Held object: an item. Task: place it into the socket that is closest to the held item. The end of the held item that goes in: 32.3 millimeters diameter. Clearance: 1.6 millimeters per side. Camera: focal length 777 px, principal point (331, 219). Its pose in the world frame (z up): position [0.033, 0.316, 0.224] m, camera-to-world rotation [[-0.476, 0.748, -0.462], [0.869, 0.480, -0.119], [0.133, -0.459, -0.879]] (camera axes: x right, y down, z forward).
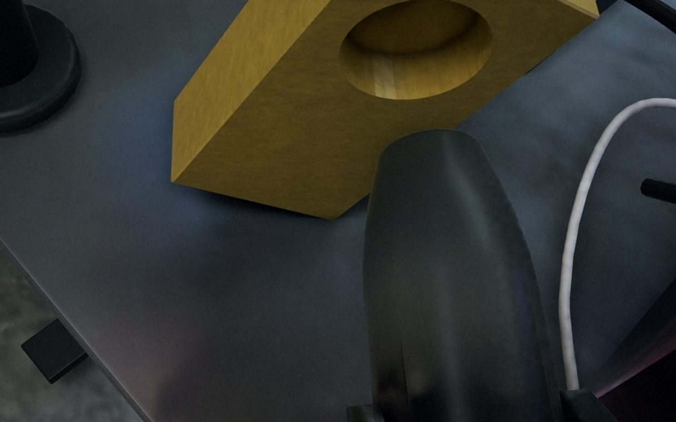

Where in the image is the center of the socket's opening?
(415, 53)

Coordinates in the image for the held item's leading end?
(428, 151)

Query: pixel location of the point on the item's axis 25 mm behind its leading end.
(442, 246)

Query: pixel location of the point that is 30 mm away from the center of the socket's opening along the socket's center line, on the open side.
(430, 165)

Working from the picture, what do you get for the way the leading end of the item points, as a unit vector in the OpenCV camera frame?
[-0.08, -0.91, 0.40]

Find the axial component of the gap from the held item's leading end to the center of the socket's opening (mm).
15.1

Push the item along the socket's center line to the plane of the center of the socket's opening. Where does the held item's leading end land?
(421, 100)

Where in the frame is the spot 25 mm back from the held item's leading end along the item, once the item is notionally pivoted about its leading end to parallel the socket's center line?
(441, 244)

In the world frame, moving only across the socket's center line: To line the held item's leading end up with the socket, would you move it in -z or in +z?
+z

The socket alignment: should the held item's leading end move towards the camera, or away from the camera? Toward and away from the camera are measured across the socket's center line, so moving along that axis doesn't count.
towards

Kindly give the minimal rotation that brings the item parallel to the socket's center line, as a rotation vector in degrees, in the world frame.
[2, -3, -2]

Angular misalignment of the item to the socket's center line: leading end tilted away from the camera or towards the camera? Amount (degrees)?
3.8° towards

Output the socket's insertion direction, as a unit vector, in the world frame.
[-0.85, -0.53, 0.00]

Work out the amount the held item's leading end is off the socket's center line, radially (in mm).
18.8
